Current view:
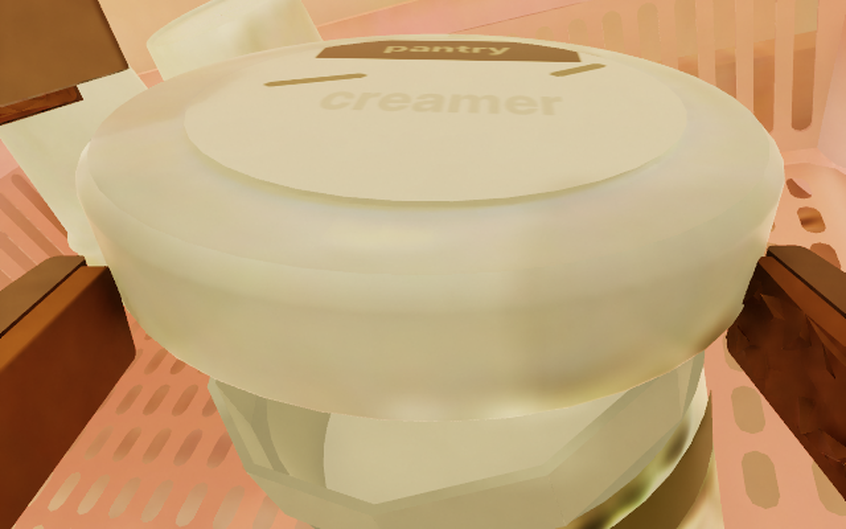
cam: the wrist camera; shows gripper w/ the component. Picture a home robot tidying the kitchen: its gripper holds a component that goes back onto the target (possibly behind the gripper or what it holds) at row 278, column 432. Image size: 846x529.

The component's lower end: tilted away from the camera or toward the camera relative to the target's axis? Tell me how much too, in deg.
toward, 2 deg
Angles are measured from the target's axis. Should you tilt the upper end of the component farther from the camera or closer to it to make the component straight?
closer
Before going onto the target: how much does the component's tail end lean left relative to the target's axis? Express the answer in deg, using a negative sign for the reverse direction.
-18
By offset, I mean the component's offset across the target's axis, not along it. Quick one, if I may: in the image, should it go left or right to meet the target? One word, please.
left
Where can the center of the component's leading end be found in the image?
(431, 205)
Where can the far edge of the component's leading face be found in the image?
(387, 111)
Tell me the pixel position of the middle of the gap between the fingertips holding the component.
(425, 306)
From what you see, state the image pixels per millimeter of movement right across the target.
6.0
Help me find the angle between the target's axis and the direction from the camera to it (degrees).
52 deg
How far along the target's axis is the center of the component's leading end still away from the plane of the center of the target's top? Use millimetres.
13.6 mm
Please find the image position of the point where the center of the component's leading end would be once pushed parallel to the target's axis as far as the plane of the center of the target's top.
(456, 271)
